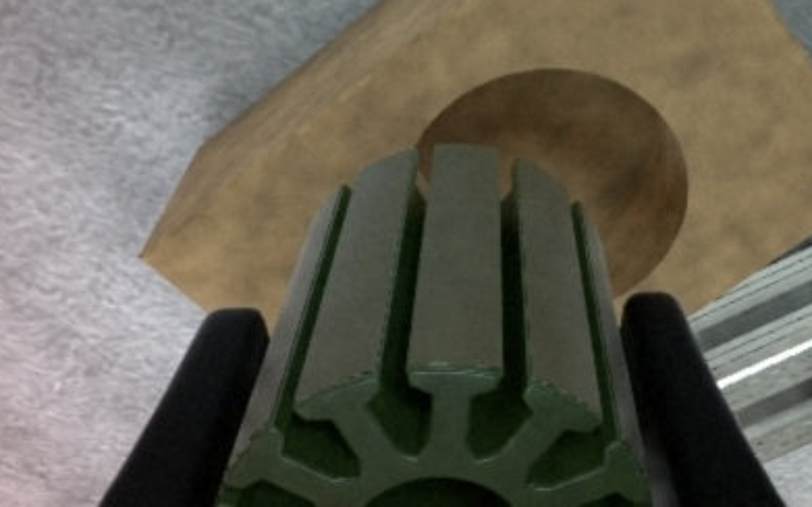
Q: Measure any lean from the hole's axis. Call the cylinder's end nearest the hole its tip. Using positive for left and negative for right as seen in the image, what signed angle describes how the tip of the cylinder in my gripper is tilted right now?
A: -2°
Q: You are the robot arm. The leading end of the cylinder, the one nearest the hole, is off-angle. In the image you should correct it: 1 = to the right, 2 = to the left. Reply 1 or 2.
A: 2
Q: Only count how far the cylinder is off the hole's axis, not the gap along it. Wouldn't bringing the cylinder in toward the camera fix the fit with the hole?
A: No
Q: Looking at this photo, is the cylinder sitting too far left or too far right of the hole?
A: It's sitting too far left.
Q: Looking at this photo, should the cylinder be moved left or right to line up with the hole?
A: It should be moved right.
